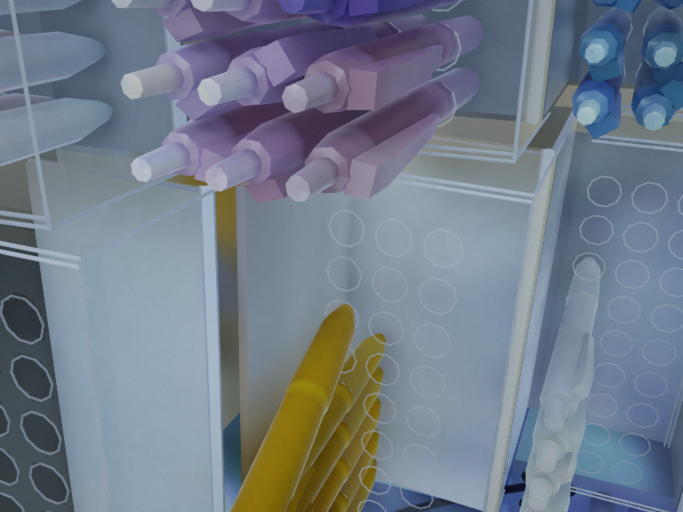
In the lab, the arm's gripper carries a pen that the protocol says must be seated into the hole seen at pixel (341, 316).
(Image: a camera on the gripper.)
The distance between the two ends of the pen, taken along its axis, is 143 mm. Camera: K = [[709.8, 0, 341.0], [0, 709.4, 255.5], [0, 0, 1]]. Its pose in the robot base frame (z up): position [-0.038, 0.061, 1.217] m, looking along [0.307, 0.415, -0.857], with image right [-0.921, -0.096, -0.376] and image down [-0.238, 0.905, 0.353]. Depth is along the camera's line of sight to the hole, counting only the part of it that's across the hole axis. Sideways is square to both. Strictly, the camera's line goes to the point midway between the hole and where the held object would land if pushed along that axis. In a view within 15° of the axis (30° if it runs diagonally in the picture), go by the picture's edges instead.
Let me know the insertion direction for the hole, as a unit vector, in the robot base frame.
[0.00, 0.00, -1.00]

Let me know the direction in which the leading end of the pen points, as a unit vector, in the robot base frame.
[0.17, -0.07, -0.98]

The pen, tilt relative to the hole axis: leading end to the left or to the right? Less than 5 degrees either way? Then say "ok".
Left

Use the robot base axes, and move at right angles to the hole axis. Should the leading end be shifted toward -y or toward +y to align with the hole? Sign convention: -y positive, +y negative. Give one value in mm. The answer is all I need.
-5.8

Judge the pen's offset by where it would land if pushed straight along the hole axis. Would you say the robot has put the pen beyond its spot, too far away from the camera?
No

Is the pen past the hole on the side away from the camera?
No

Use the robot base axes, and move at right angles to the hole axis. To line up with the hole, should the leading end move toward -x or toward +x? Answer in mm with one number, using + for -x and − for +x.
-2.6
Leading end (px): [347, 307]
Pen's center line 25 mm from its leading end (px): [330, 348]
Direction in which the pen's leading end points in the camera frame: [0.22, -0.45, 0.87]
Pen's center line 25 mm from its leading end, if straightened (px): [317, 340]
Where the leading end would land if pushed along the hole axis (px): [350, 303]
